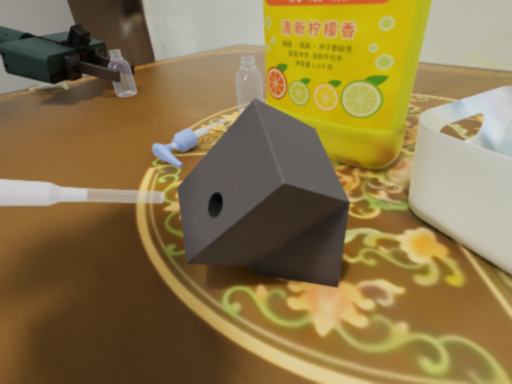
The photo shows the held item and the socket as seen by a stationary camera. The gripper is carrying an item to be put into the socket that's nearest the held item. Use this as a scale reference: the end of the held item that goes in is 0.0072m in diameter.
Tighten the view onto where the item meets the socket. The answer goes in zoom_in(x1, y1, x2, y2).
zoom_in(60, 140, 230, 310)
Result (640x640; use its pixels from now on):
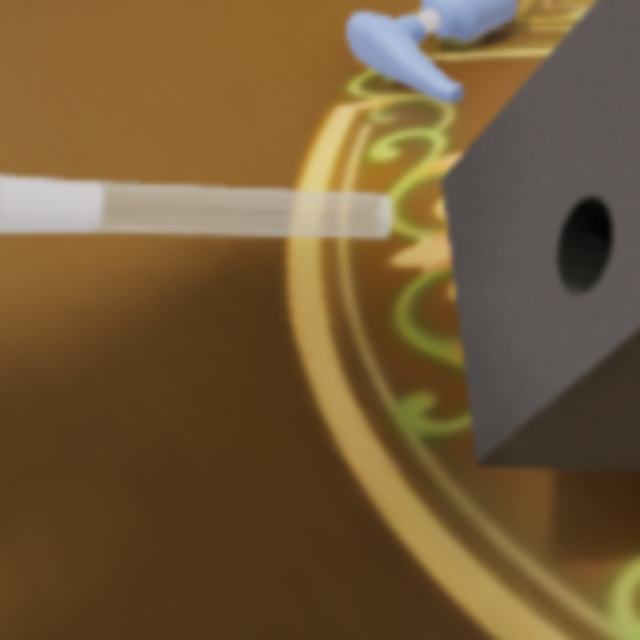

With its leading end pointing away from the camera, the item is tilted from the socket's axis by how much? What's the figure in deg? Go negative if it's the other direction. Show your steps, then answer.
If it were straight, the item would be seen about 67° from end-on
It's seen about 70° from end-on
Its tail end leans 70 - 67 = 3° away from the camera, so its leading end points toward the camera
Answer: -3

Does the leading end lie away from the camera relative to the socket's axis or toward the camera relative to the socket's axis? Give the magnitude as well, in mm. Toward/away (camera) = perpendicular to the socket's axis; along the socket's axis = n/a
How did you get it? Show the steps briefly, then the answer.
Leading end at (385, 216), socket at (584, 244)
Gap along the axis ≈ 27.7 mm
Pushed straight in, it lands at (597, 254)
Its miss has a component of 14.8 px toward the camera
Scale that way ≈ 4.42 px/mm
Offset = 14.8 / 4.42 = 3.3 mm
Answer: 3.3 mm toward

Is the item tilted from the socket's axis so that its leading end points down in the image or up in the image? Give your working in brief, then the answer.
Leading end at (385, 216)
30 mm back along its center line: (63, 206)
If it were straight, that would be at (73, 160)
The difference has a component of 47.7 px down in the image
At about 11.0 px/mm, that's 47.7 / 11.0 = 4.3 mm
Its tail end leans asin(4.3 / 30) = 8° that way, so its leading end points up in the image
Answer: Up
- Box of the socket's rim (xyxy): [558, 199, 611, 290]
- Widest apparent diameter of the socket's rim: 93 px
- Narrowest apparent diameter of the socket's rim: 51 px
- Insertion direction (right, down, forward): [0.75, 0.18, 0.64]
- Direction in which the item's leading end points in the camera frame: [0.80, 0.04, 0.60]
